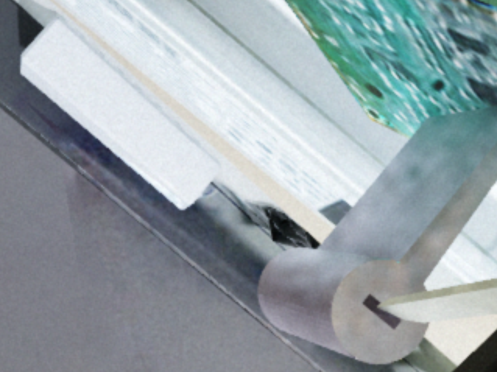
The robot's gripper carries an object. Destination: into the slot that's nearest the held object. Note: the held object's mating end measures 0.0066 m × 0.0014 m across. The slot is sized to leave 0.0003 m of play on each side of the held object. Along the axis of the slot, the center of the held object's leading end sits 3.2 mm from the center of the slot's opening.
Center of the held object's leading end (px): (391, 312)
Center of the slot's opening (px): (382, 311)
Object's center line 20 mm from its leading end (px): (433, 306)
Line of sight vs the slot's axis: 20.1°
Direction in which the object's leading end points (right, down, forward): [-0.40, 0.05, 0.91]
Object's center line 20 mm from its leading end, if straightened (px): (437, 324)
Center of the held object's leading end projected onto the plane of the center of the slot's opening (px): (384, 311)
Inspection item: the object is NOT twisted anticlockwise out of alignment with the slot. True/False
False
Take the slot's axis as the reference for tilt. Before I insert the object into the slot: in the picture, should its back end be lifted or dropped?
Dropped
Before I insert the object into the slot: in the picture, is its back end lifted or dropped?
Lifted
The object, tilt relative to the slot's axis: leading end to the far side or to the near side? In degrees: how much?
Far side, 3.6°
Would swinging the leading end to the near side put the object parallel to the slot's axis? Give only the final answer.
Yes
